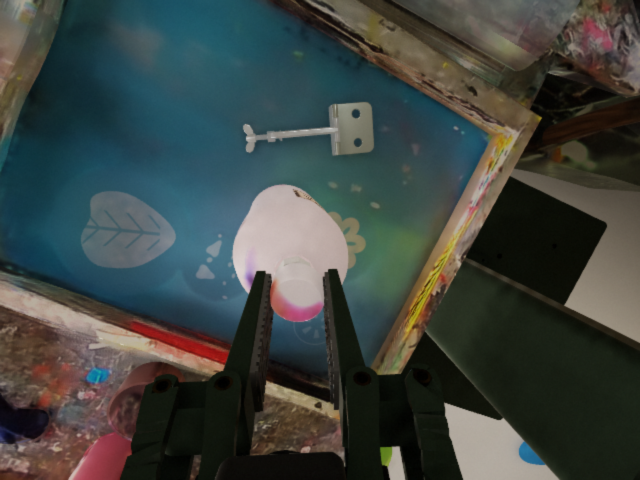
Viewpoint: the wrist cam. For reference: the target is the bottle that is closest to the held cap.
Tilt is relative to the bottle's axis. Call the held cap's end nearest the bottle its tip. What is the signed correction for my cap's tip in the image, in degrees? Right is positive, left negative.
-7°

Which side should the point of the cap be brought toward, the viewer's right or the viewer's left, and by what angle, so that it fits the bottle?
The viewer's left, 7°

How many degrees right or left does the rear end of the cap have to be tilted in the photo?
7° right.

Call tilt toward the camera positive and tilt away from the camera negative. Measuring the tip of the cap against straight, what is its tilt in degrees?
+7°

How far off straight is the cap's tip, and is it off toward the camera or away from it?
7°, toward the camera

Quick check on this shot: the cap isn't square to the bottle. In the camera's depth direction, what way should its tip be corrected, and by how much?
Away from the camera, 7°

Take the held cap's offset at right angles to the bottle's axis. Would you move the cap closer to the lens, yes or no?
No

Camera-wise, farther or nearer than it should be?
Nearer
